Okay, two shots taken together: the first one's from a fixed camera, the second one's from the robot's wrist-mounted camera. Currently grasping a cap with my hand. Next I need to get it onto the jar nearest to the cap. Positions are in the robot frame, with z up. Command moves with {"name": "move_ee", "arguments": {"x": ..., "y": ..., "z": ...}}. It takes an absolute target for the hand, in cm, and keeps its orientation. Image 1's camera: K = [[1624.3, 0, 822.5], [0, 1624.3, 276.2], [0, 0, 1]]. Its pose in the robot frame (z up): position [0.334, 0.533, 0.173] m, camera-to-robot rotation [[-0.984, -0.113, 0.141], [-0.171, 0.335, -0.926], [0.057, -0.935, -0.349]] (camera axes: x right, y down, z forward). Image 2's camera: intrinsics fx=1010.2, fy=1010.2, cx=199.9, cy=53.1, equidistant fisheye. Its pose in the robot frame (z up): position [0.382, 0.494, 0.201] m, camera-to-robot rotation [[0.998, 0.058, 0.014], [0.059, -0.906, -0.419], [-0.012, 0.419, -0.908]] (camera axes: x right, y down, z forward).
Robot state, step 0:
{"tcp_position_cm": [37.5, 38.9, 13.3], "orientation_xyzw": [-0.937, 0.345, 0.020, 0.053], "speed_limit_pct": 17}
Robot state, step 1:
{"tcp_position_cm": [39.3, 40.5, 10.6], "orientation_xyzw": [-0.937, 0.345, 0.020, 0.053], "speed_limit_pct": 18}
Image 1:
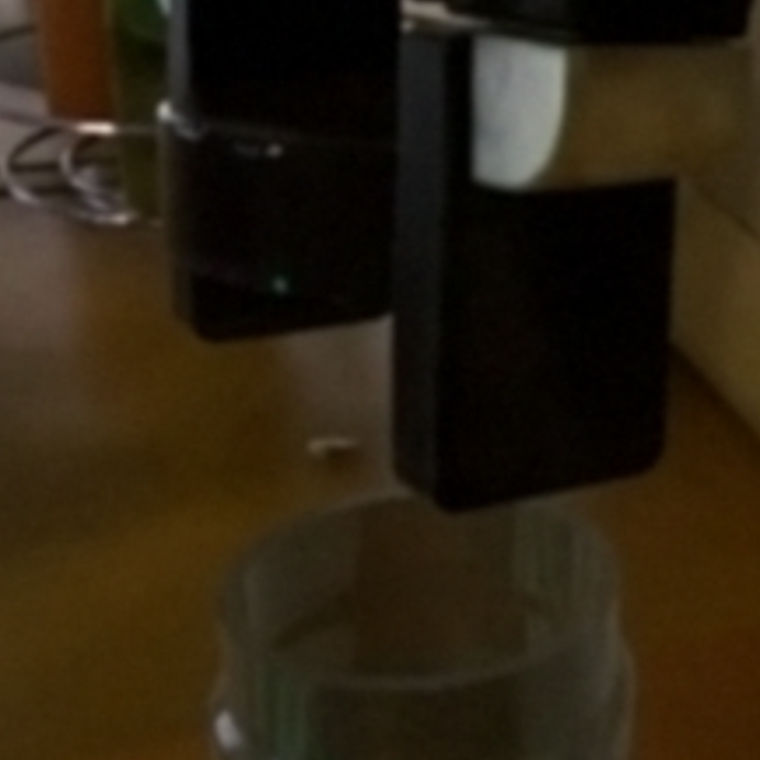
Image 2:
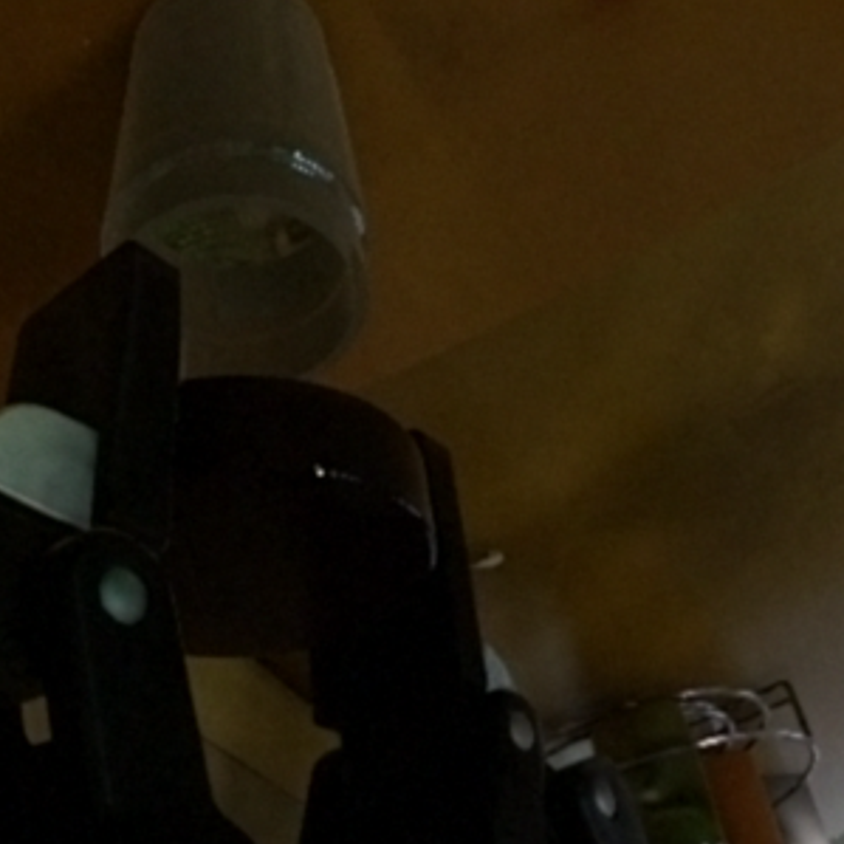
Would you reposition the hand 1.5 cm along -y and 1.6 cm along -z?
{"name": "move_ee", "arguments": {"x": 39.3, "y": 39.0, "z": 9.0}}

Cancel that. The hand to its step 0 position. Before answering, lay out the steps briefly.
Now at [39.3, 40.5, 10.6]
Move by [-1.8, -1.6, 2.7]
x: 39.3 - 1.8 = 37.5
y: 40.5 - 1.6 = 38.9
z: 10.6 + 2.7 = 13.3
=> {"name": "move_ee", "arguments": {"x": 37.5, "y": 38.9, "z": 13.3}}

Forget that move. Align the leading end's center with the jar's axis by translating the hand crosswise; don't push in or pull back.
{"name": "move_ee", "arguments": {"x": 39.4, "y": 40.5, "z": 10.6}}

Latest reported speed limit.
18%
